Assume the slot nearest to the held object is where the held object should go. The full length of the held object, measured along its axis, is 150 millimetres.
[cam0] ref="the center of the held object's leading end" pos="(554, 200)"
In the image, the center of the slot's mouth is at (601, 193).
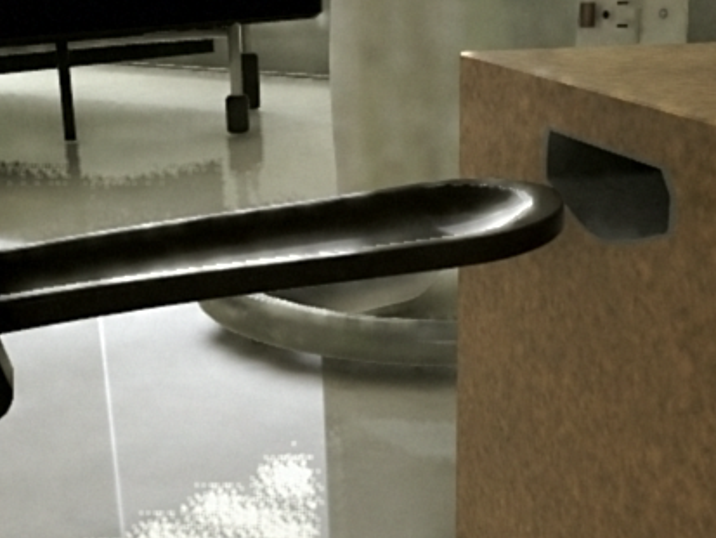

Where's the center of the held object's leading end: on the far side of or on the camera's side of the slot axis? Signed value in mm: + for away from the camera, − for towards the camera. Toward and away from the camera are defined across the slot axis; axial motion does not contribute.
-1

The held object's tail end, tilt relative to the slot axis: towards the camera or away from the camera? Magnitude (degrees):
1.3° away

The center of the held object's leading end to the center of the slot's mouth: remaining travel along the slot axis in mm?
5 mm

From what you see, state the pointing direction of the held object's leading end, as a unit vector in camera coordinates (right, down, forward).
[0.95, -0.23, 0.20]

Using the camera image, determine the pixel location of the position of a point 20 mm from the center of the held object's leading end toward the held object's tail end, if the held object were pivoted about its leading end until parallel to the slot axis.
(356, 214)

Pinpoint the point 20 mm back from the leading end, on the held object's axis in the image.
(358, 242)

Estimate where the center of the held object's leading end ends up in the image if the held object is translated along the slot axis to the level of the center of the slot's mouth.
(605, 196)

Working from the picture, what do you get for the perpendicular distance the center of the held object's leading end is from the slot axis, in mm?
1
